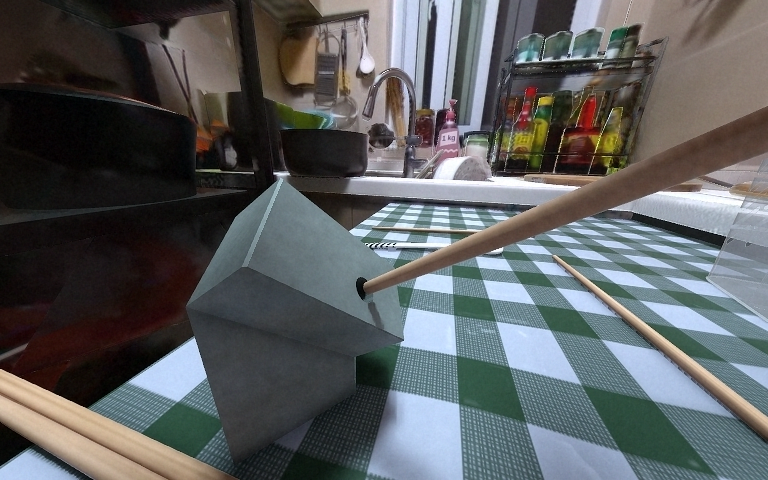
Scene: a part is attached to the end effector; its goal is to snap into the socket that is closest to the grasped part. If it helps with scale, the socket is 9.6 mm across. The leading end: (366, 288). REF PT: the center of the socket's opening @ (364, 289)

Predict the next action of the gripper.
Tilt the part's rear end 2° up in the image and 11° away from the camera, pivoting on its leading end. Then push it straight in.
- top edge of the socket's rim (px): (359, 277)
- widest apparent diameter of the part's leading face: 13 px
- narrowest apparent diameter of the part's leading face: 9 px
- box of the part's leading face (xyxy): [361, 282, 370, 294]
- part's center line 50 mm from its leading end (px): (515, 229)
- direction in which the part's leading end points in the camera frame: [-0.73, 0.39, 0.56]
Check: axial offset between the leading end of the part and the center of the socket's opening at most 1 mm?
yes
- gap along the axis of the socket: 0.0008 m
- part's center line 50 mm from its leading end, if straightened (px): (511, 220)
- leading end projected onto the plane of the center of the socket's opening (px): (364, 289)
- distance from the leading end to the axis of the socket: 0.0002 m
